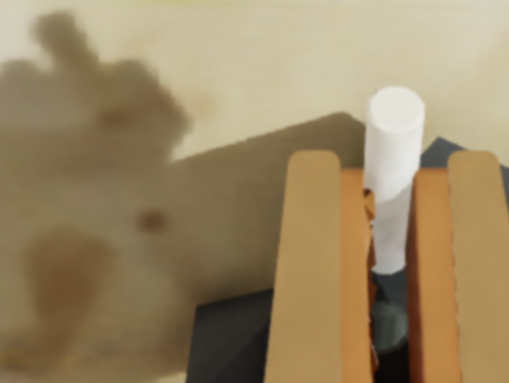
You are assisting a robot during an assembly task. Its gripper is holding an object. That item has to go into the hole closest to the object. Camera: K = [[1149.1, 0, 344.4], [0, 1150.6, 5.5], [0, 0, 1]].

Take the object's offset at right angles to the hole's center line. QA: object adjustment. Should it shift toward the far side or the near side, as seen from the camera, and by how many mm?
Near side, 3 mm
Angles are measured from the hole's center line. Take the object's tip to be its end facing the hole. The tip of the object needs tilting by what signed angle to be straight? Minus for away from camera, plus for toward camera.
+15°
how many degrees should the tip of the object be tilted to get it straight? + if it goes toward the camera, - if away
+15°
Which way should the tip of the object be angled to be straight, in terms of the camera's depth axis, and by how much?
Toward the camera, 15°
